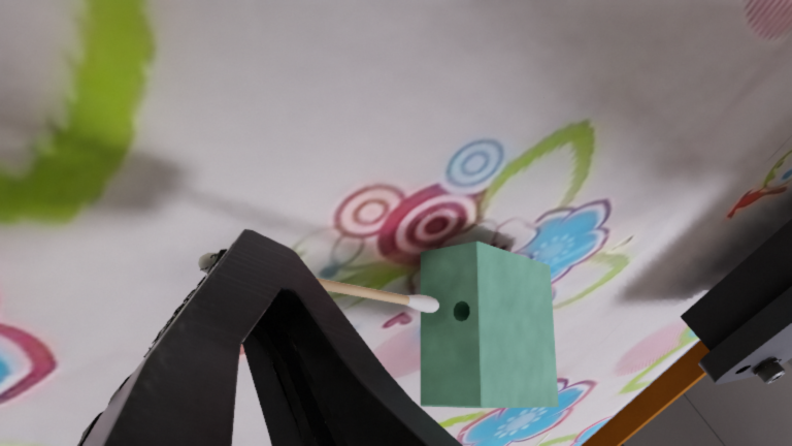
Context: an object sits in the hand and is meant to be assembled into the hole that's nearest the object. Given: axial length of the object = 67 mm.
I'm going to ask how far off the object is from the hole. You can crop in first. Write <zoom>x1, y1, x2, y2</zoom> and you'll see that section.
<zoom>340, 230, 520, 410</zoom>
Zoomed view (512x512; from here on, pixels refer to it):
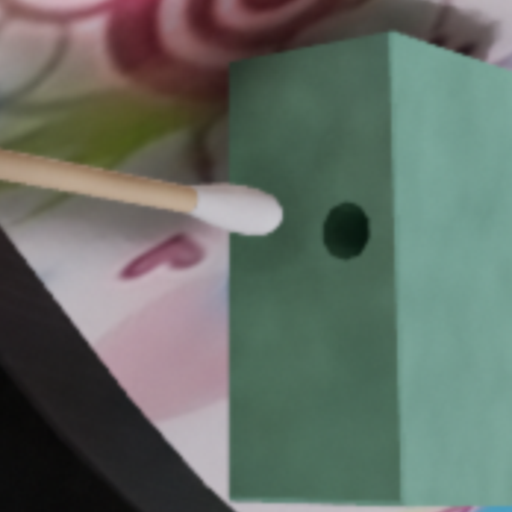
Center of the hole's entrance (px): [345, 231]
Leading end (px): [276, 216]
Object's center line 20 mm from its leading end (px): [123, 186]
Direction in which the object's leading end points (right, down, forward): [0.66, 0.22, 0.72]
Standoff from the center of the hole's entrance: 6.7 mm
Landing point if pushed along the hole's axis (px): [321, 224]
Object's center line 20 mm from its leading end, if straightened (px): [120, 187]

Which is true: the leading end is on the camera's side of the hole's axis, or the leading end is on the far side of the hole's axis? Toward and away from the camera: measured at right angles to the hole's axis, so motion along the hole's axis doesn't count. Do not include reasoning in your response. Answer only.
Far side

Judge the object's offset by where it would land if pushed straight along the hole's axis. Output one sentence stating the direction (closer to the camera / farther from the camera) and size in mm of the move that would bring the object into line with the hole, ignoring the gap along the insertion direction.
Move it 2.8 mm closer to the camera.

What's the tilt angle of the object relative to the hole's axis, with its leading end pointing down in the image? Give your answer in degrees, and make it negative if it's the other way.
0
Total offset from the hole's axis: 2.8 mm
